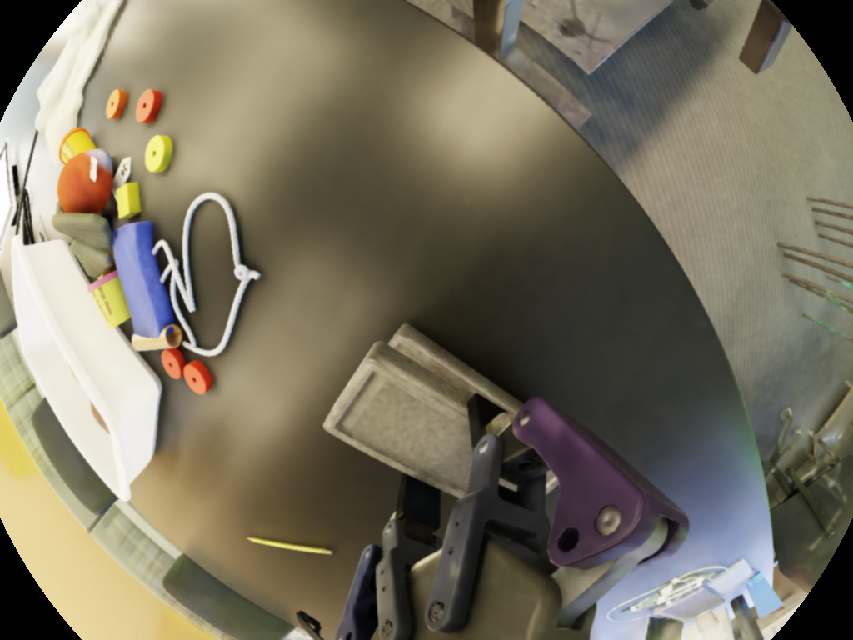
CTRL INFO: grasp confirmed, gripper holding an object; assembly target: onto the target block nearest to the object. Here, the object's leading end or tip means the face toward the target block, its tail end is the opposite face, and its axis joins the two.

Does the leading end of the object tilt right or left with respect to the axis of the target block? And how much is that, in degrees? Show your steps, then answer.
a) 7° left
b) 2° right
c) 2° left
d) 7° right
Leading end at [453, 427]
20 mm back along its center line: [454, 450]
If it were straight, that would be at [449, 451]
The difference has a component of 5.1 px right
At about 1.95 px/mm, that's 5.1 / 1.95 = 2.6 mm
Its tail end leans asin(2.6 / 20) = 7° that way, so its leading end points left
So: a
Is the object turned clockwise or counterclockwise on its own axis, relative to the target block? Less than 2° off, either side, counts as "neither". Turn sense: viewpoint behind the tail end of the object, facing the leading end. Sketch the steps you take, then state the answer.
Across its leading end, its midline runs from [357, 371] to [529, 467]
Matched to the target block, that would run from [357, 371] to [529, 467]
So it's rolled about 0°
So: neither
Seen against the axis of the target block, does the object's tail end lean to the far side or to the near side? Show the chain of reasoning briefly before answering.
If it were straight, the object would be seen about 39° from end-on
It's seen about 38° from end-on
Its tail end leans 39 - 38 = 1° to the near side, so its leading end points to the far side
So: near side
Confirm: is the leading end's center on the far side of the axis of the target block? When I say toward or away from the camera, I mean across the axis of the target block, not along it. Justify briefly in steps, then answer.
Leading end at [453, 427], target block at [457, 415]
Gap along the axis ≈ 25.1 mm
Pushed straight on, it lands at [456, 402]
Its miss has a component of 12.4 px to the near side
Scale that way ≈ 1.26 px/mm
Offset = 12.4 / 1.26 = 9.8 mm
So: no
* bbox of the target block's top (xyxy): [357, 331, 553, 477]
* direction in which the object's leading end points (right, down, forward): [0.02, -0.32, 0.95]
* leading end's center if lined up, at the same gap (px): [454, 440]
